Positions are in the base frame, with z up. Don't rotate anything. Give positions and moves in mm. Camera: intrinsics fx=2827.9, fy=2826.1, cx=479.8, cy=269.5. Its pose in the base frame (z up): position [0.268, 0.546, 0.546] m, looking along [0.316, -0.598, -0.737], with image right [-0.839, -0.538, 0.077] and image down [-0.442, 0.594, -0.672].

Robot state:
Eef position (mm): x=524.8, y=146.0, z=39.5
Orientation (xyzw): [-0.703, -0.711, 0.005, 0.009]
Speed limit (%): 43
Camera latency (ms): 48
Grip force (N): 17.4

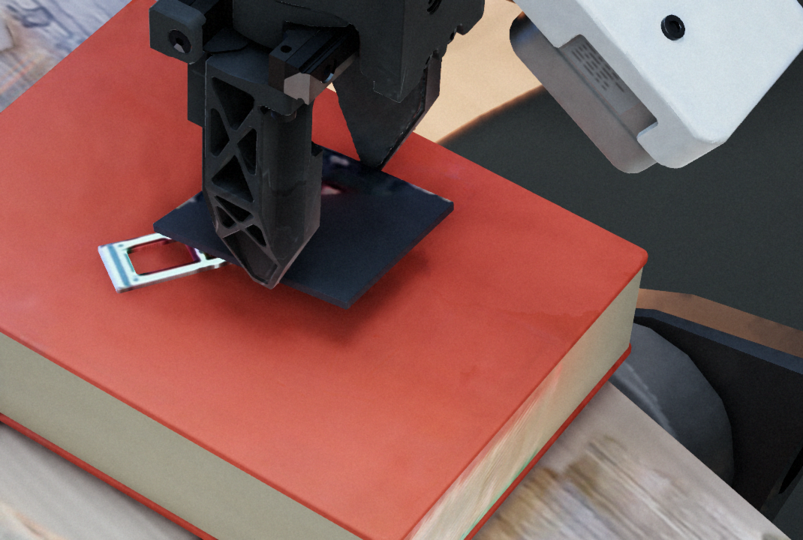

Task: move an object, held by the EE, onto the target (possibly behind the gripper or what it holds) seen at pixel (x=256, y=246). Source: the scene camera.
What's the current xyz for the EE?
x=524.8, y=146.0, z=39.5

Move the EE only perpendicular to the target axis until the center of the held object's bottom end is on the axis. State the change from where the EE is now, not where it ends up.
x=12.1, y=2.9, z=0.0
